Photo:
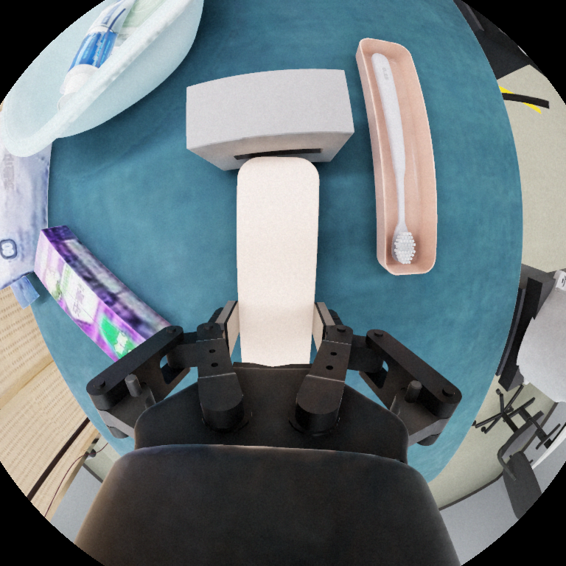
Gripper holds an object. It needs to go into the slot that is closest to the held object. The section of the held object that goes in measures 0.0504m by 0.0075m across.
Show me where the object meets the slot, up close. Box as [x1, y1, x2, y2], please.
[80, 80, 420, 420]
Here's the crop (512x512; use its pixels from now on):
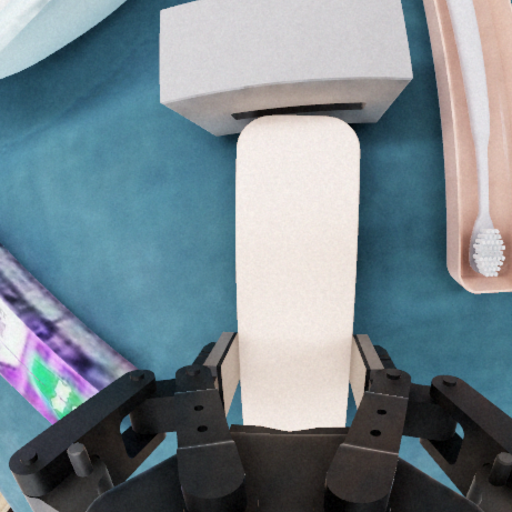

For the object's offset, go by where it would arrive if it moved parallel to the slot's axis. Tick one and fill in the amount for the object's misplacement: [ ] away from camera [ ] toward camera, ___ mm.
Away from camera, 3 mm

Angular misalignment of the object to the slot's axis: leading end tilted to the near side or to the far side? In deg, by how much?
2° to the far side

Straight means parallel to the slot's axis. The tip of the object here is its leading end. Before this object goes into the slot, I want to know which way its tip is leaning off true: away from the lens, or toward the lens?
Away from the lens

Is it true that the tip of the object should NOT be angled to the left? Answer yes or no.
no

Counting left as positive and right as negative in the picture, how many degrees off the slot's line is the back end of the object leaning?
5°

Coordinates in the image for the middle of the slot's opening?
(298, 109)

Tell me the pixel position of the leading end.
(298, 116)

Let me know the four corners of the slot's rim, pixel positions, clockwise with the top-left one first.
(229, 113), (367, 102), (363, 109), (236, 120)

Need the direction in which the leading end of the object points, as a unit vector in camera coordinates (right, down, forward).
[0.02, -0.96, -0.26]

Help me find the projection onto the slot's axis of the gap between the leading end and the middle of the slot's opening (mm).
3

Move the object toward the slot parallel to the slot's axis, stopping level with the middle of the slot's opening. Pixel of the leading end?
(298, 111)

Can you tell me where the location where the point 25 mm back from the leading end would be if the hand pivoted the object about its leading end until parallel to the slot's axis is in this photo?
(303, 174)
